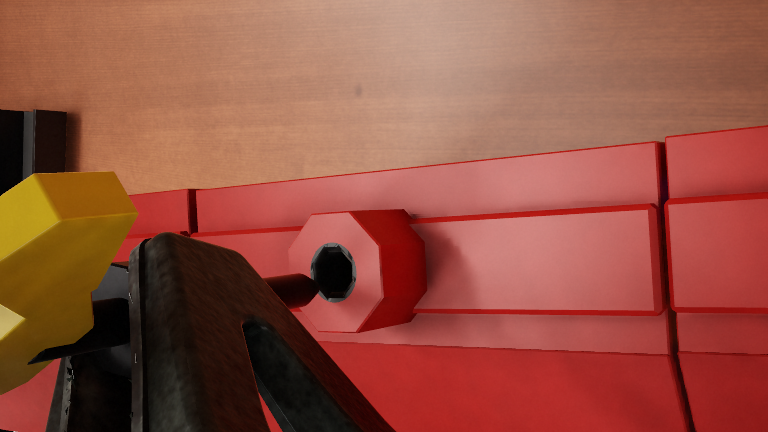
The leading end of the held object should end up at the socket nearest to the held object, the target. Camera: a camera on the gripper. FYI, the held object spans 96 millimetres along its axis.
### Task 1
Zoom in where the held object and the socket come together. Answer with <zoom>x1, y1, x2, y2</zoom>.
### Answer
<zoom>210, 240, 350, 380</zoom>
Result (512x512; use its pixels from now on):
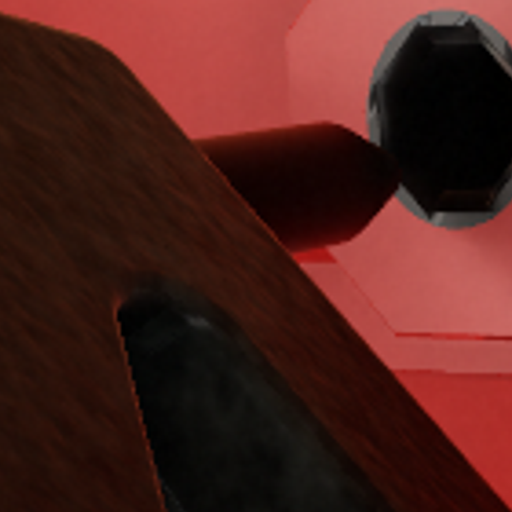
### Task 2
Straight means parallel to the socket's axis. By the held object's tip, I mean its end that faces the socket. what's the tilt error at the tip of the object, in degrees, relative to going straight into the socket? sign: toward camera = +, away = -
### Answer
-14.1°
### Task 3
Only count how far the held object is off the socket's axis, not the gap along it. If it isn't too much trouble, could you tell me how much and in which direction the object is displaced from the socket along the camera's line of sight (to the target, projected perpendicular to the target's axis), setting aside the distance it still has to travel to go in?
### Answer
3.2 mm away from the camera
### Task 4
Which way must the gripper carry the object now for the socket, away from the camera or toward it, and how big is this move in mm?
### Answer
Toward the camera, 3.2 mm.
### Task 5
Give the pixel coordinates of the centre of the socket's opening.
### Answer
[449, 119]
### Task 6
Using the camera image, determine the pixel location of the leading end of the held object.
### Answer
[381, 174]
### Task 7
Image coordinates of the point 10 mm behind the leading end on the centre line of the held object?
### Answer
[284, 191]
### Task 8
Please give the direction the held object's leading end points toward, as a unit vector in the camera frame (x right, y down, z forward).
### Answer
[0.38, 0.00, 0.92]
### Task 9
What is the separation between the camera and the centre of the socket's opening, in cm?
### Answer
16.3 cm
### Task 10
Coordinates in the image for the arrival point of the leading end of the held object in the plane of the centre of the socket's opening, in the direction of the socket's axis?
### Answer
[406, 171]
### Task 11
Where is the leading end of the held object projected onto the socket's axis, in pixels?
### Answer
[424, 122]
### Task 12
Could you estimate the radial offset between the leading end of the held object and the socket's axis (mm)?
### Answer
4.0 mm
